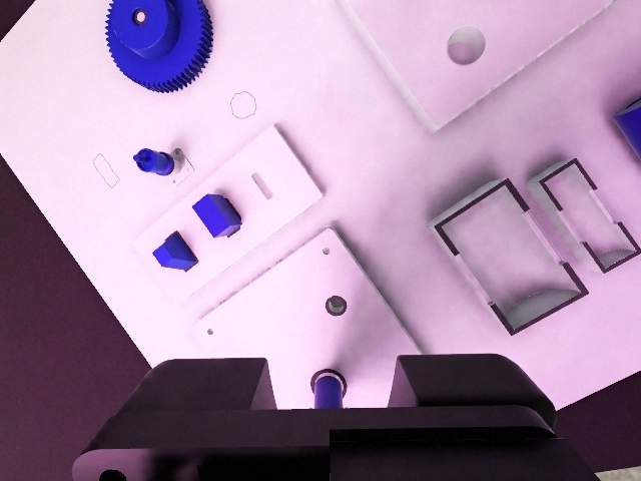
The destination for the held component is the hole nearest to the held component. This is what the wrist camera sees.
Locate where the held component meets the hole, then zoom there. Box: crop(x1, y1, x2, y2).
crop(280, 340, 390, 450)
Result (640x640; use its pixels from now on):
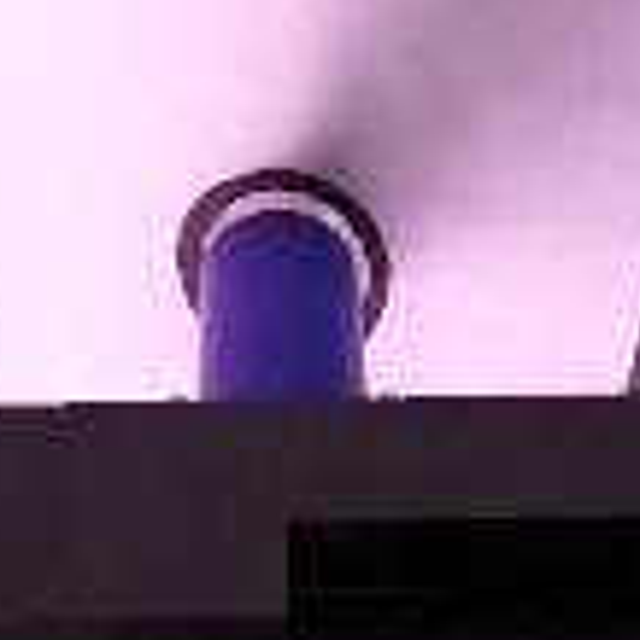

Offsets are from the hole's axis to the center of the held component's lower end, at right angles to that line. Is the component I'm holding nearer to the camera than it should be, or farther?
It's nearer than it should be.

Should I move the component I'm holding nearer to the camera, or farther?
I should move it farther.

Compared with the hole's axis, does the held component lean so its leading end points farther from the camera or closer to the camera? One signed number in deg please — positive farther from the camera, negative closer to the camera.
-1.5

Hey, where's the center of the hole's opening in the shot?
(284, 270)

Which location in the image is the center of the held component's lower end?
(278, 276)

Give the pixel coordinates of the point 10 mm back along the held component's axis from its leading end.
(280, 347)

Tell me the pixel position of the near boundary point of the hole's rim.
(299, 193)

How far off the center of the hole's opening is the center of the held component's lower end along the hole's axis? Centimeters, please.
0.41 cm

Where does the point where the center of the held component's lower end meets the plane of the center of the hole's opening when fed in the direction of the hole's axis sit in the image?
(283, 252)

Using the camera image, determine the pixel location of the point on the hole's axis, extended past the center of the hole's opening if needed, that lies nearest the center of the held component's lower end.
(279, 294)
